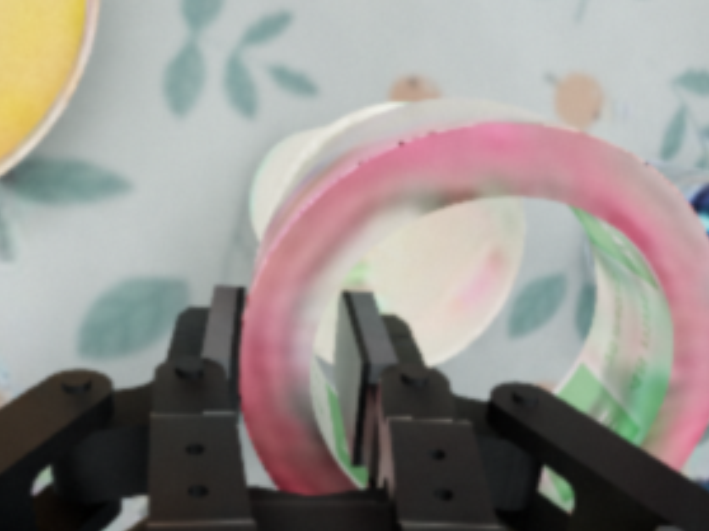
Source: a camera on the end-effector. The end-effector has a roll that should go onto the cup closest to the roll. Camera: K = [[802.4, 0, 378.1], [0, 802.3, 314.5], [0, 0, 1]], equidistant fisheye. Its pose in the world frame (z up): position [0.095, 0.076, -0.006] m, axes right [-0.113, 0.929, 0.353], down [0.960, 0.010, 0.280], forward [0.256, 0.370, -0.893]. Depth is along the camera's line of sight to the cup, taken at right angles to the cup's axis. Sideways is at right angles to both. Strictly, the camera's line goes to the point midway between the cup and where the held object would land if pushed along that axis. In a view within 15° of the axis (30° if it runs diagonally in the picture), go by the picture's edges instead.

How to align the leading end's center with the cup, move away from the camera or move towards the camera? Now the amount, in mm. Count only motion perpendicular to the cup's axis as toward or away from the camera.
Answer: Towards, 10.8 mm
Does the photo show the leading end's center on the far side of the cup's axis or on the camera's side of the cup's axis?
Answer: Far side
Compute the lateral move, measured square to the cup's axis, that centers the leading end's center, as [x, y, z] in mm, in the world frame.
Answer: [-11.5, -6.5, 0.0]
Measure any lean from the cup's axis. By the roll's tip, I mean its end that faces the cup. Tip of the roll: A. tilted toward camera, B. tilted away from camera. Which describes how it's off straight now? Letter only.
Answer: B
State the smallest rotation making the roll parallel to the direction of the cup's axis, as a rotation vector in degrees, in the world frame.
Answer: [-13, -5, 0]
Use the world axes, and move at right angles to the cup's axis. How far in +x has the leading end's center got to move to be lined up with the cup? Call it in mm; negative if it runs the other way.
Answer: -11.5
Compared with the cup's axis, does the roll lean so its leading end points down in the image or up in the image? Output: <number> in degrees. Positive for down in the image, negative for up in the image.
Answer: -10
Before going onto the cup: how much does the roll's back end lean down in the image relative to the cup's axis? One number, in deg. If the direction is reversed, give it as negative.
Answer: 10
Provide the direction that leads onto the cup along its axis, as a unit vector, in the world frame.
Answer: [0.00, 0.00, -1.00]
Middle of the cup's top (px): (404, 243)
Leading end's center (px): (455, 306)
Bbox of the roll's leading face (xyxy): [251, 98, 646, 483]
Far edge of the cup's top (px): (506, 303)
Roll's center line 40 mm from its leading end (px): (495, 371)
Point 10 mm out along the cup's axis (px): (418, 251)
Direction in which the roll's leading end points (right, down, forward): [-0.12, -0.35, 0.93]
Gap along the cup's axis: 22.6 mm
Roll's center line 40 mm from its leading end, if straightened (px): (537, 357)
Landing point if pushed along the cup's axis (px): (420, 284)
